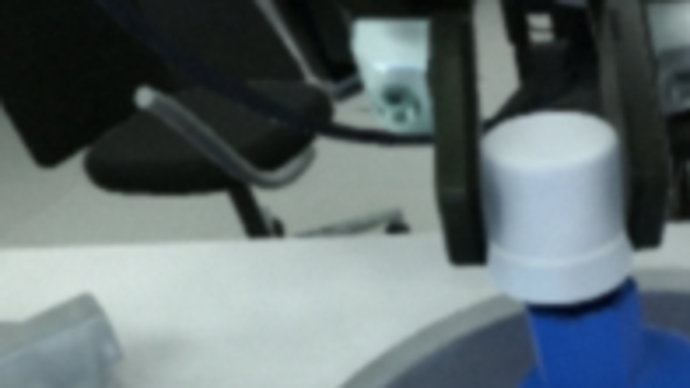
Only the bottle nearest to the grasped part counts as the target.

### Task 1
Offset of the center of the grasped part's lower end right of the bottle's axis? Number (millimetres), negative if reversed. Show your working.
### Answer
Bottom at (560, 263), bottle at (578, 287)
Gap along the axis ≈ 4.4 mm
Pushed straight on, it lands at (564, 284)
Its miss has a component of 13.6 px left
Scale that way ≈ 5.77 px/mm
Offset = 13.6 / 5.77 = 2.4 mm
=> -2.4
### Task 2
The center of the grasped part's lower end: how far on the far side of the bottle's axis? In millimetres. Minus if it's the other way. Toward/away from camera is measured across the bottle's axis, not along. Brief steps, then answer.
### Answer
Bottom at (560, 263), bottle at (578, 287)
Gap along the axis ≈ 4.4 mm
Pushed straight on, it lands at (564, 284)
Its miss has a component of 5.0 px away from the camera
Scale that way ≈ 3.24 px/mm
Offset = 5.0 / 3.24 = 1.5 mm
=> 1.5
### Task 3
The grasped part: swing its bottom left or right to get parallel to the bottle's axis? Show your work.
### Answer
Bottom at (560, 263)
20 mm back along its center line: (550, 154)
If it were straight, that would be at (540, 156)
The difference has a component of 9.4 px right
At about 6.43 px/mm, that's 9.4 / 6.43 = 1.5 mm
Its tail end leans asin(1.5 / 20) = 4° that way, so its bottom points left
=> right
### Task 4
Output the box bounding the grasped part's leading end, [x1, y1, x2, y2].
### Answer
[486, 226, 634, 305]
